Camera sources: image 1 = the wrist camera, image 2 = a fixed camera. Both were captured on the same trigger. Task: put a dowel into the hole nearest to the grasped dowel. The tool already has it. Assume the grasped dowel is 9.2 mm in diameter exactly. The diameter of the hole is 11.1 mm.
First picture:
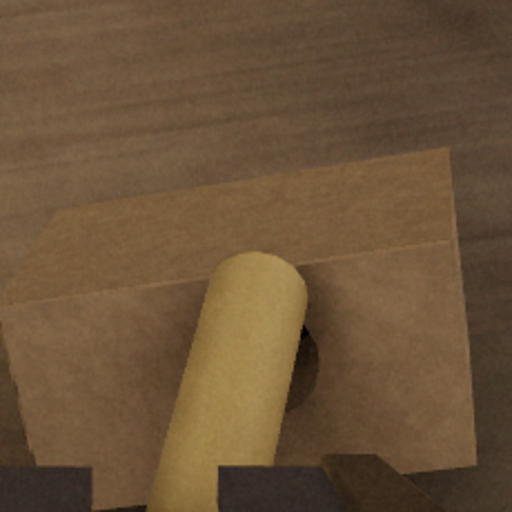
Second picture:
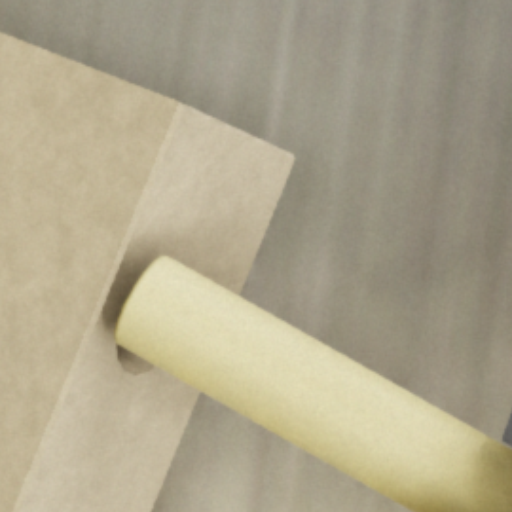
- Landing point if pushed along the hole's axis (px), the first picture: [261, 282]
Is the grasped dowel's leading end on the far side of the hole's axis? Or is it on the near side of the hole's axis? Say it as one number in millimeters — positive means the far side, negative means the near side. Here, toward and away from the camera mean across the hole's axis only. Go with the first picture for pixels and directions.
-7.9
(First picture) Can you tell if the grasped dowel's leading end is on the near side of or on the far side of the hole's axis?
Near side
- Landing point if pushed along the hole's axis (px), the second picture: [116, 288]
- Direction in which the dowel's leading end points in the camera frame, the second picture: [-0.84, -0.49, 0.23]
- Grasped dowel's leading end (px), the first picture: [258, 290]
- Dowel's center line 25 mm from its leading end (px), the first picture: [213, 475]
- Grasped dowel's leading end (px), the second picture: [138, 297]
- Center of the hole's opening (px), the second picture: [152, 317]
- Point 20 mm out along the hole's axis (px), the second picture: [327, 389]
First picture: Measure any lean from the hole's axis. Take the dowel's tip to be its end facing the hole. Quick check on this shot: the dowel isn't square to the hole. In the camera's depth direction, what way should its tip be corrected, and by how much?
Away from the camera, 19°
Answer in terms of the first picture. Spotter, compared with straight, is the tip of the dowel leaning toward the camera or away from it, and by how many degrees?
Toward the camera, 19°
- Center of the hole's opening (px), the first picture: [261, 364]
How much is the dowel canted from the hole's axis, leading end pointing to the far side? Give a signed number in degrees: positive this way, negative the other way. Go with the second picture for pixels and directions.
-18
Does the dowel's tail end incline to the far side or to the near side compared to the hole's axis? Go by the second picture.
Far side
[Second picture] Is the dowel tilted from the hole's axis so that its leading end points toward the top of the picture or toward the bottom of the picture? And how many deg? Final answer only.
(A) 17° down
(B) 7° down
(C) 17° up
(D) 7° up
D
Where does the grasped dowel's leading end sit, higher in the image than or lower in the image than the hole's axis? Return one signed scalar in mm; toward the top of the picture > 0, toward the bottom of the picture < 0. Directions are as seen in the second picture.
+1.2
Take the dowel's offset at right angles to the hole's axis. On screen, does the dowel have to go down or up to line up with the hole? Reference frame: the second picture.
Down
